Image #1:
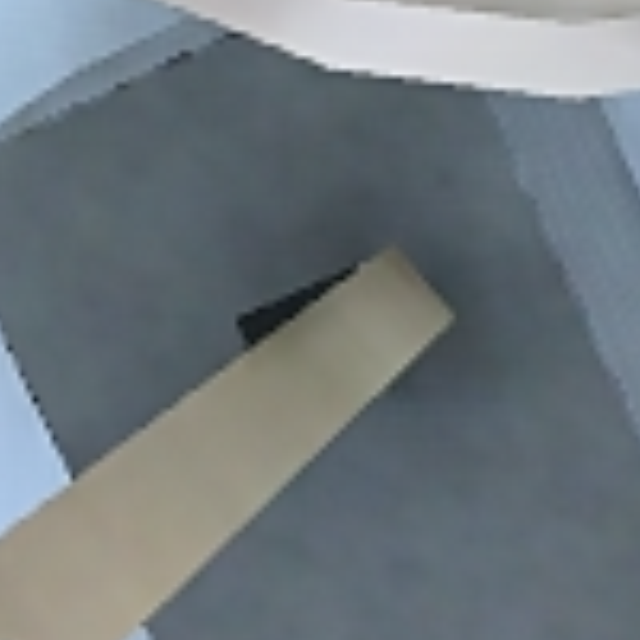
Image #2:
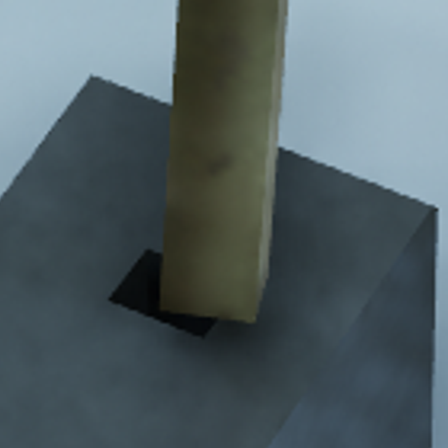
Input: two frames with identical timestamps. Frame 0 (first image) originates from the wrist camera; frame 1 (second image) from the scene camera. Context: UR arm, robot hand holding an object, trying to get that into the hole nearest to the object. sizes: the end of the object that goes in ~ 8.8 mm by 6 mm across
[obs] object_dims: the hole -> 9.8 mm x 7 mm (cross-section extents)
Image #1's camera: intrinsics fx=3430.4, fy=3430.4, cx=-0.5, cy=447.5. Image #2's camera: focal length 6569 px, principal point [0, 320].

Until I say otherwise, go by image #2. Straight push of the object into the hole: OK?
Not yet. Swing the object's back end 3 deg left and 4 deg to the near side, pivoting on its leading end. Twist it 19 deg clockwise, as seen from its back end. Shift the object 3 mm left and 2 mm to the far side. Then push it straight in.
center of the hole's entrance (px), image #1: [323, 339]
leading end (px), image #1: [375, 324]
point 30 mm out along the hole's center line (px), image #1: [239, 462]
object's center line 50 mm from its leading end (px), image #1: [208, 468]
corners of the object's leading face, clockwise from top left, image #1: [294, 334], [393, 243], [458, 314], [358, 405]
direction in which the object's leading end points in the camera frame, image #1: [0.27, -0.17, 0.95]
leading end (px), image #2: [213, 294]
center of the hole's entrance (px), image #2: [175, 293]
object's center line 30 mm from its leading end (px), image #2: [229, 44]
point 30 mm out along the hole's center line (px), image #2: [170, 61]
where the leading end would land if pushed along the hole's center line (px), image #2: [213, 310]
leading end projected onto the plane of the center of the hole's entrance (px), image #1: [380, 317]
